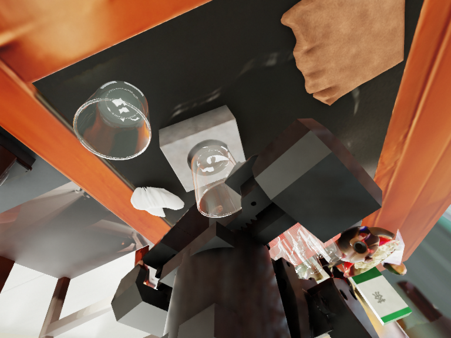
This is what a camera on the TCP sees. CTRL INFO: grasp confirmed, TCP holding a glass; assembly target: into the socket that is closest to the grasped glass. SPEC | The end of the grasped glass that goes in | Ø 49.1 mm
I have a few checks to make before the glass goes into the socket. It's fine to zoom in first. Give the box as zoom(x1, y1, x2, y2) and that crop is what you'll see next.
zoom(170, 110, 270, 210)
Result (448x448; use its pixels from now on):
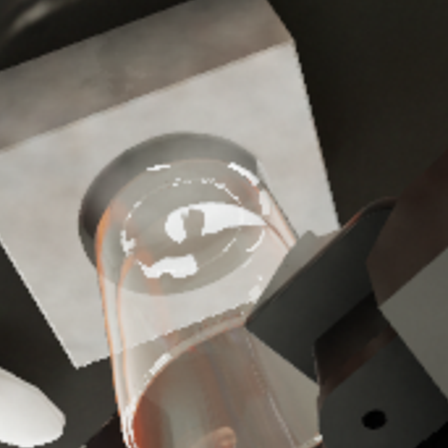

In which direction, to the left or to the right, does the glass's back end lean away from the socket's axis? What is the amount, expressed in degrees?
Right, 1°

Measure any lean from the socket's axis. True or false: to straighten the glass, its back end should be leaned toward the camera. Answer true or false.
true

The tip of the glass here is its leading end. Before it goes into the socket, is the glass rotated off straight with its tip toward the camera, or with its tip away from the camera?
It's rotated with its tip toward the camera.
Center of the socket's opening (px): (177, 218)
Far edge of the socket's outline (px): (202, 288)
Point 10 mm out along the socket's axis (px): (185, 242)
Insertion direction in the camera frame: [-0.27, -0.62, 0.74]
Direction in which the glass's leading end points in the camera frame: [-0.31, -0.67, 0.67]
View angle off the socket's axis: 38°
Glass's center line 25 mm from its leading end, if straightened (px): (204, 289)
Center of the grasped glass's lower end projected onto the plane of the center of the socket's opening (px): (178, 217)
